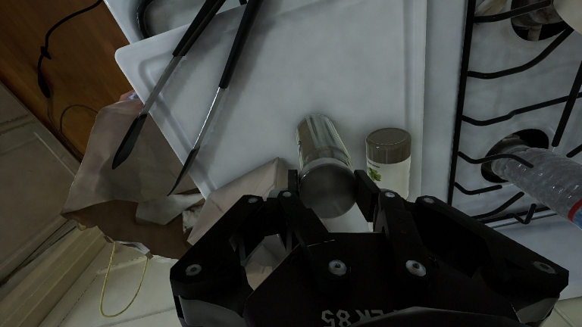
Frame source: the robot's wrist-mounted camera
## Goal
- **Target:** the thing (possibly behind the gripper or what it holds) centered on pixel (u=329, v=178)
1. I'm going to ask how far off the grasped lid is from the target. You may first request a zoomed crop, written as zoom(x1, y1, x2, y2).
zoom(270, 120, 380, 230)
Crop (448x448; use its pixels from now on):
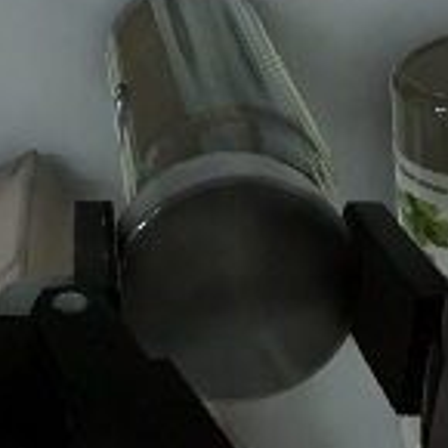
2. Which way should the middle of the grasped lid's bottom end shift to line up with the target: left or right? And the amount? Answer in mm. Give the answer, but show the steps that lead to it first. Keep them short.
Leading end at (225, 265), target at (244, 236)
Gap along the axis ≈ 7.2 mm
Pushed straight on, it lands at (219, 242)
Its miss has a component of 25.7 px left
Scale that way ≈ 5.2 px/mm
Offset = 25.7 / 5.2 = 4.9 mm
So: right, 4.9 mm
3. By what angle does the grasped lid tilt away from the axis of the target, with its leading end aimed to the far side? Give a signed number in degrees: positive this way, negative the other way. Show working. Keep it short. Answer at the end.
Leading end at (225, 265)
10 mm back along its center line: (234, 288)
If it were straight, that would be at (235, 299)
The difference has a component of 9.8 px to the near side
At about 4.35 px/mm, that's 9.8 / 4.35 = 2.3 mm
Its tail end leans asin(2.3 / 10) = 13° that way, so its leading end points to the far side
So: 13
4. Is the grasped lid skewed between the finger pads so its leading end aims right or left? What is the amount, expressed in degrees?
0 degrees
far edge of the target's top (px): (265, 309)
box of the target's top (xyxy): [143, 149, 343, 312]
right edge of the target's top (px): (343, 207)
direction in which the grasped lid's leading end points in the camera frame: [-0.02, -0.31, 0.95]
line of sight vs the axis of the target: 37 degrees
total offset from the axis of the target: 4.9 mm
